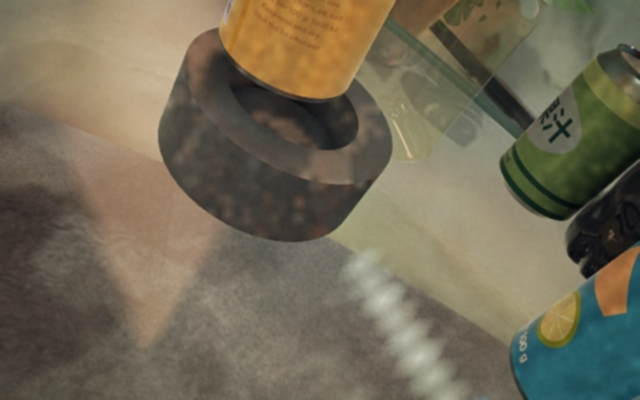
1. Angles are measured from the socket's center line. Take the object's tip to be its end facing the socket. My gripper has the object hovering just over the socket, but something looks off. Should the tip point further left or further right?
Further left.
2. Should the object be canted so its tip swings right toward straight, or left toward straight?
Left
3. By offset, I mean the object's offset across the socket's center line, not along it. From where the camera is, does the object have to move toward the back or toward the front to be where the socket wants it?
front
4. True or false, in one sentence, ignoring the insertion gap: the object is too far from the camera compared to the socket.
True, it is too far from the camera.
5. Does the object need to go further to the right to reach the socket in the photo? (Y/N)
Y
